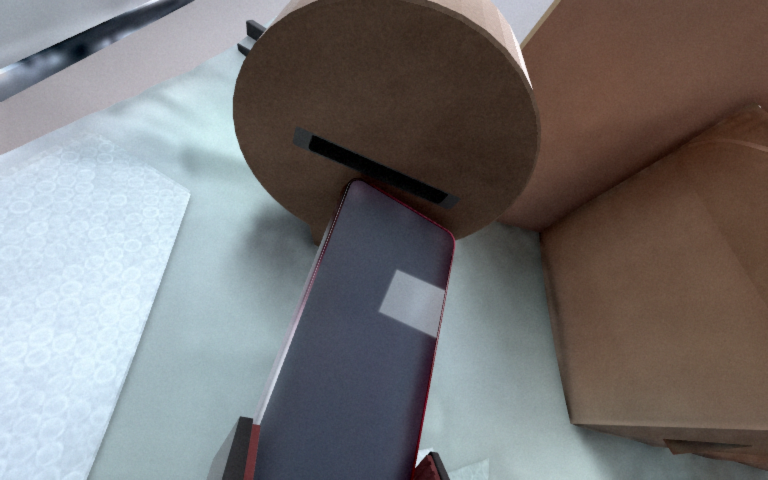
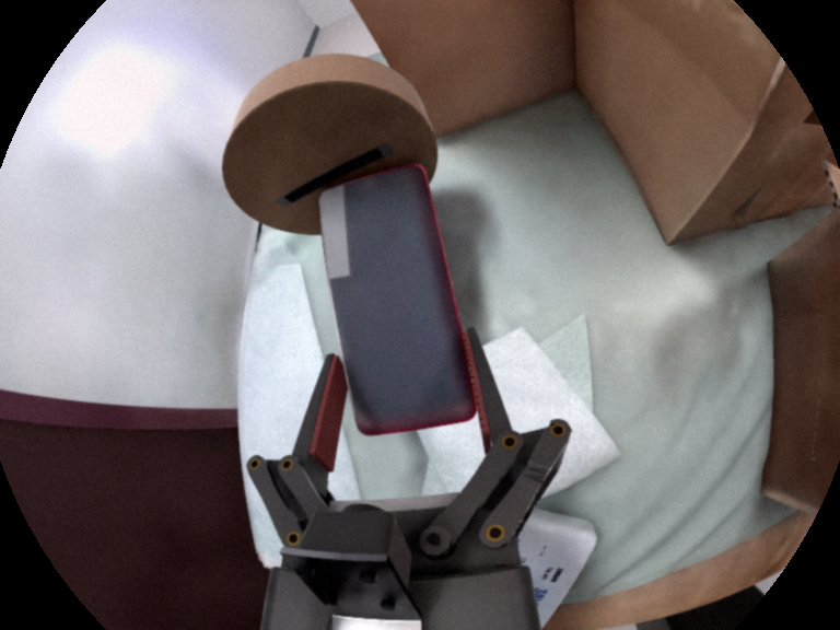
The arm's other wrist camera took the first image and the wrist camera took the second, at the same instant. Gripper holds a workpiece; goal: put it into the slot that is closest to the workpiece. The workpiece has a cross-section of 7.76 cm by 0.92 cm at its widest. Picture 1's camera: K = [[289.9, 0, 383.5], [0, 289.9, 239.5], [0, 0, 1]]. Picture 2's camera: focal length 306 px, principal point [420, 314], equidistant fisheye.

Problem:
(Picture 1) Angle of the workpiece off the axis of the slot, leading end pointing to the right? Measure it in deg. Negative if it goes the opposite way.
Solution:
+7
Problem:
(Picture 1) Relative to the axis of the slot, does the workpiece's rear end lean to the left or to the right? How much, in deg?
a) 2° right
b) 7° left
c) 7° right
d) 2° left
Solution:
b
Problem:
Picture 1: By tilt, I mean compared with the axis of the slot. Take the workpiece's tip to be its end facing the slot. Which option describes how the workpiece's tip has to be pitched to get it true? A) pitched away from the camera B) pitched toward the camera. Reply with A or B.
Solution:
A
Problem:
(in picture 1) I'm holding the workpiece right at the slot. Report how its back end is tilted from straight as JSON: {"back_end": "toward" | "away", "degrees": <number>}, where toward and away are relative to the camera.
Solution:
{"back_end": "away", "degrees": 10}
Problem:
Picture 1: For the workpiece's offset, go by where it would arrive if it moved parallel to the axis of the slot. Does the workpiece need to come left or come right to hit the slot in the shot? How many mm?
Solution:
Left, 16 mm
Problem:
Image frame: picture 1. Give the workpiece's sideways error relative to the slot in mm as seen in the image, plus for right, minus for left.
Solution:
+16 mm
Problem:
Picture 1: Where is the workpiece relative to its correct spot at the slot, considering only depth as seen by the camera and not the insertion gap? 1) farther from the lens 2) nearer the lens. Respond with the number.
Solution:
1
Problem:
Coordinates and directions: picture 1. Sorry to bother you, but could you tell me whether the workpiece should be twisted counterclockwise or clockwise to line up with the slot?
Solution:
Counterclockwise
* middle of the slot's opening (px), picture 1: [381, 172]
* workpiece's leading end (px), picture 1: [405, 208]
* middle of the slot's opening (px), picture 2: [330, 176]
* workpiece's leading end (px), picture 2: [369, 178]
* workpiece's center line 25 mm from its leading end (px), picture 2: [374, 209]
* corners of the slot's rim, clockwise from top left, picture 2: [283, 196], [377, 147], [384, 156], [291, 203]
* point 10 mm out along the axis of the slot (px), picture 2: [330, 186]
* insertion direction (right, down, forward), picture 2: [-0.19, -0.94, 0.28]
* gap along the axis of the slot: 4 mm
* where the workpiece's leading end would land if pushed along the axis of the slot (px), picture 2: [369, 174]
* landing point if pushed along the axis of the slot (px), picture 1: [406, 203]
